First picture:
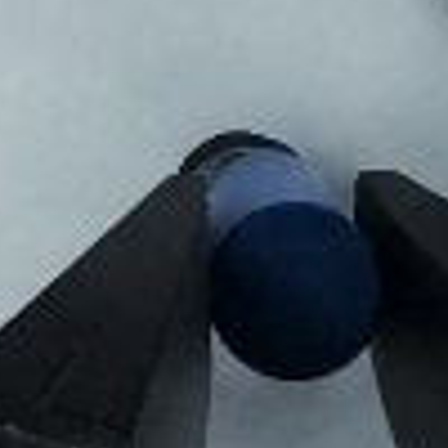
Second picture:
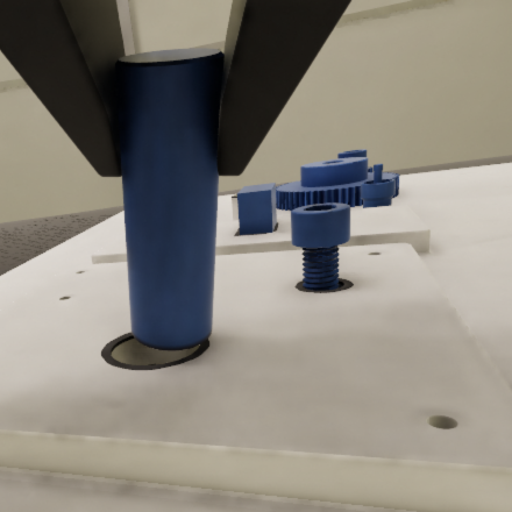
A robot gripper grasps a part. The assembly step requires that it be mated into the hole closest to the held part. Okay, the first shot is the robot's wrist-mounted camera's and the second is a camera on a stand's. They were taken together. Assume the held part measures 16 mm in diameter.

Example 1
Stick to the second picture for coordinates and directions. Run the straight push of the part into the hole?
No. Tilt the part's rear end 5 deg left and 13 deg away from the camera, pivoting on its leading end. Move the part 3.7 mm left. Then slide it straight in.
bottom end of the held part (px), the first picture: [267, 207]
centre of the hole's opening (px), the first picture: [243, 210]
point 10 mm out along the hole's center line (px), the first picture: [235, 206]
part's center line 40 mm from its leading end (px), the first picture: [288, 270]
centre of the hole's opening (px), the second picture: [154, 346]
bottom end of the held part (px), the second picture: [171, 329]
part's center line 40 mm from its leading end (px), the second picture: [169, 116]
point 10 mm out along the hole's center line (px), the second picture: [148, 299]
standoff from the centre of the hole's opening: 3.3 mm
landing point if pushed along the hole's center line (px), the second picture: [173, 344]
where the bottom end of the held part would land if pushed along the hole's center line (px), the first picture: [269, 208]

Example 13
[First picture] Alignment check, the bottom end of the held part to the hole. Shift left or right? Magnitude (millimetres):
left, 3.7 mm

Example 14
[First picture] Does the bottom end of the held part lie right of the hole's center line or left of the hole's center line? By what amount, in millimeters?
right, 3.7 mm
